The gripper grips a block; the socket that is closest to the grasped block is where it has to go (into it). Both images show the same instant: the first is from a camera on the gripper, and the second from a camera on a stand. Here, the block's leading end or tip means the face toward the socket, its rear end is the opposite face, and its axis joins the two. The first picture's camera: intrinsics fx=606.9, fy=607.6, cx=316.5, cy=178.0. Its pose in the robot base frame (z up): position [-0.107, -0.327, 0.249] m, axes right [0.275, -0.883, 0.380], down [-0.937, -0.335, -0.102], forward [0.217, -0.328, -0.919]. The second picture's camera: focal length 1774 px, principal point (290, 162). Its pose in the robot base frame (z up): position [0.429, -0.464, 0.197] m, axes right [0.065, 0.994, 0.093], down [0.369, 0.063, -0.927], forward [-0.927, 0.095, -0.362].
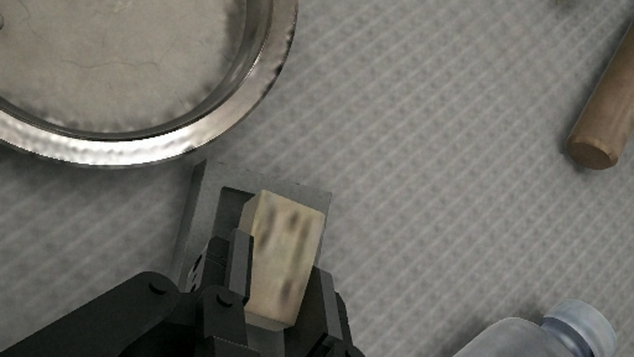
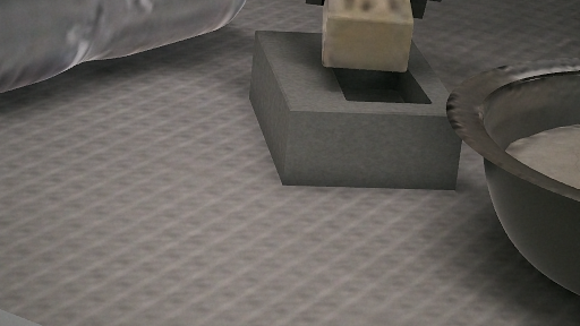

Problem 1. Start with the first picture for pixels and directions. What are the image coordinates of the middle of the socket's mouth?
(242, 249)
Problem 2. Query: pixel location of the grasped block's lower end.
(261, 266)
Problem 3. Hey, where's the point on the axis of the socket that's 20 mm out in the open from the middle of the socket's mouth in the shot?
(258, 249)
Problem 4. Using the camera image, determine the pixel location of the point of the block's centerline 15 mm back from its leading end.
(278, 258)
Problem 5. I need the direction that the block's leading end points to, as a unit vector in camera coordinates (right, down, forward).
[-0.45, 0.31, 0.84]
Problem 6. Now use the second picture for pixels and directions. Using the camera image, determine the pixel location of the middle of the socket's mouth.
(375, 79)
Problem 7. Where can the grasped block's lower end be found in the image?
(361, 34)
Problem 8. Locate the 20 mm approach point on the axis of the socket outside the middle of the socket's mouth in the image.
(383, 17)
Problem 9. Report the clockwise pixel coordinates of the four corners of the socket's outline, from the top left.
(322, 55), (403, 58), (433, 104), (346, 101)
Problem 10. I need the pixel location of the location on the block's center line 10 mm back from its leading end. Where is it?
(364, 6)
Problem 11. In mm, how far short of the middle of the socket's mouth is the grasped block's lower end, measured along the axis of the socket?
13 mm
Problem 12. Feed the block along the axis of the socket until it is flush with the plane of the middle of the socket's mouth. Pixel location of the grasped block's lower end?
(356, 72)
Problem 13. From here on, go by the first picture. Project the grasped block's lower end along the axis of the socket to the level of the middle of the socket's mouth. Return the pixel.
(252, 265)
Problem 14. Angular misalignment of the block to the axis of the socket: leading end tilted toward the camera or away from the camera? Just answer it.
toward
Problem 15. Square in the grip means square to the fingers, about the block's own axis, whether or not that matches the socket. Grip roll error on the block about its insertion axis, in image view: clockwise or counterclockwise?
counterclockwise
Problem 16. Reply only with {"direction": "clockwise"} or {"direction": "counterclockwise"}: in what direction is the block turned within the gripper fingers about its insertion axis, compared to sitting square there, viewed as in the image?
{"direction": "counterclockwise"}
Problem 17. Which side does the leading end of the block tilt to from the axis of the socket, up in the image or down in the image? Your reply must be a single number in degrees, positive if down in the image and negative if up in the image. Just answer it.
12.8
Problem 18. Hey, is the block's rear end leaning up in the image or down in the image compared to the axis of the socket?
up
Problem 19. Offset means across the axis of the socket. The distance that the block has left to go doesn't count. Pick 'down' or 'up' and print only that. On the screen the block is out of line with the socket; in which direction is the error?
down
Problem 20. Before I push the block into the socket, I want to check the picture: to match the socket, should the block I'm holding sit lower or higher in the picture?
higher
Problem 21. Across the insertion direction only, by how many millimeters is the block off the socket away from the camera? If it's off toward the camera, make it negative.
+4 mm
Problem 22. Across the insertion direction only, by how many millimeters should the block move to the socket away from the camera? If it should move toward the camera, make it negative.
-4 mm
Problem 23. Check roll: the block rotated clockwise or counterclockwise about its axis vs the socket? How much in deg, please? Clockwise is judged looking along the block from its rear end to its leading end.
clockwise, 6.7 degrees
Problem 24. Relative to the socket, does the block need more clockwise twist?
No.
